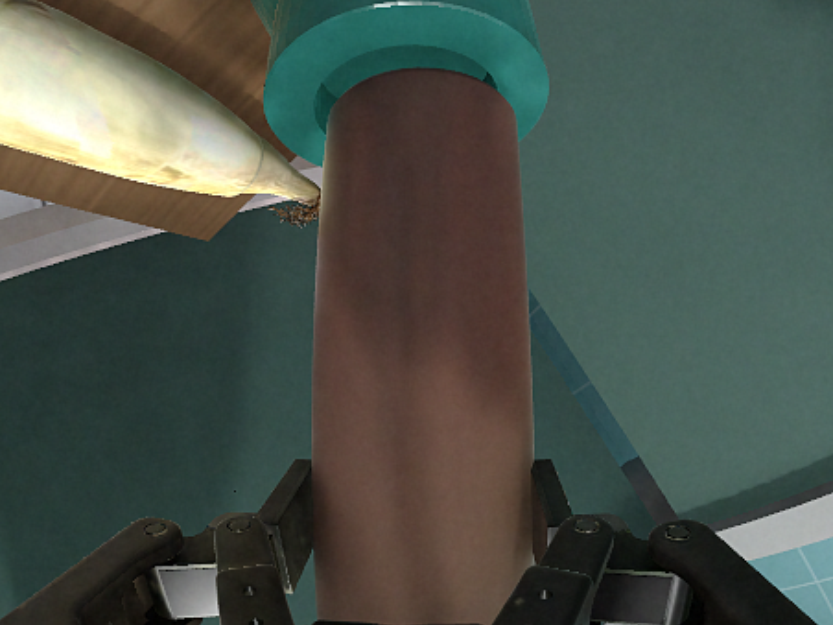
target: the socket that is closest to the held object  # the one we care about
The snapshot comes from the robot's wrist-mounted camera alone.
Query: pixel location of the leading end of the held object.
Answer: (422, 120)
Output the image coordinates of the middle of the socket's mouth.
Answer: (406, 109)
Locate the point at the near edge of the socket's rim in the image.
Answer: (401, 45)
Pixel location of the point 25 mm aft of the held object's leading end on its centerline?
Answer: (421, 185)
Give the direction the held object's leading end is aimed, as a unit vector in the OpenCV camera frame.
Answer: [-0.02, -0.97, 0.26]
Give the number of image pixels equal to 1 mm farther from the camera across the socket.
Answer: 1.7
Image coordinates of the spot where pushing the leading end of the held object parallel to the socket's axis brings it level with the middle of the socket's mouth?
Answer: (421, 106)
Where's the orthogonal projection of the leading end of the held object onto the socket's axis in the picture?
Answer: (407, 122)
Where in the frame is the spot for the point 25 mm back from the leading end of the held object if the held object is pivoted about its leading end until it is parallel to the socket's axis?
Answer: (426, 182)
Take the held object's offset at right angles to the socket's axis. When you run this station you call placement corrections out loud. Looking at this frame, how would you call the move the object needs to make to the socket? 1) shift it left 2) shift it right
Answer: 1
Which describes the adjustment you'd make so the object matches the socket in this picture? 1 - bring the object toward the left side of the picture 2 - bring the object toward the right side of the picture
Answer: 1
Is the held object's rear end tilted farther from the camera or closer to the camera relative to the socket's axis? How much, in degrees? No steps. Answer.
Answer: 5° farther
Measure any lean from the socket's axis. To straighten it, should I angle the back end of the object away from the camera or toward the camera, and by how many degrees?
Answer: Toward the camera, 5 degrees
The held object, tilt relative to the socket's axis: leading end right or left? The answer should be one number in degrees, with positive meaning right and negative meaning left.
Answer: 4
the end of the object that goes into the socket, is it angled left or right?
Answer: right
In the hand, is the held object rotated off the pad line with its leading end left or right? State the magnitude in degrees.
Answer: 0°
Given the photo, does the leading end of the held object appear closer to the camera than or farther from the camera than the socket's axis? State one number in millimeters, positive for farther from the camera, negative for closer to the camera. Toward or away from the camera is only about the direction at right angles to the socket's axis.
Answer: -0.9
